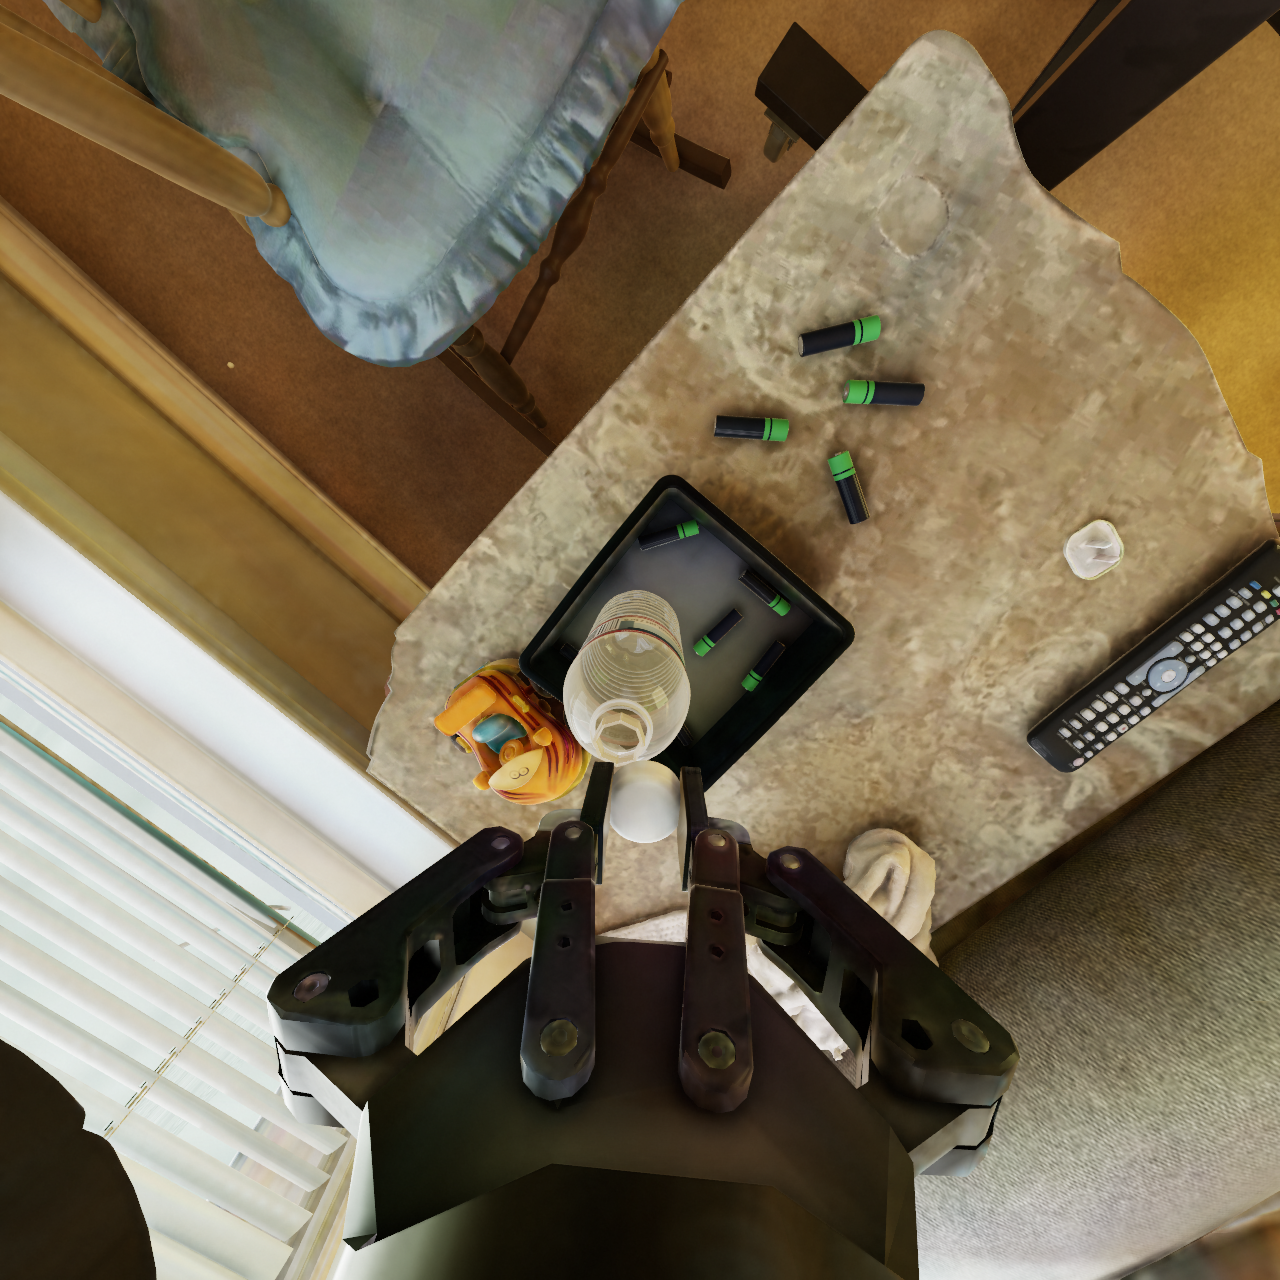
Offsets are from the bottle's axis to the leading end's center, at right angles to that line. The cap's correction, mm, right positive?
-12 mm
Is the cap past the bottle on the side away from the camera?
Yes
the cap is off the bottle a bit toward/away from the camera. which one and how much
away, 2 mm
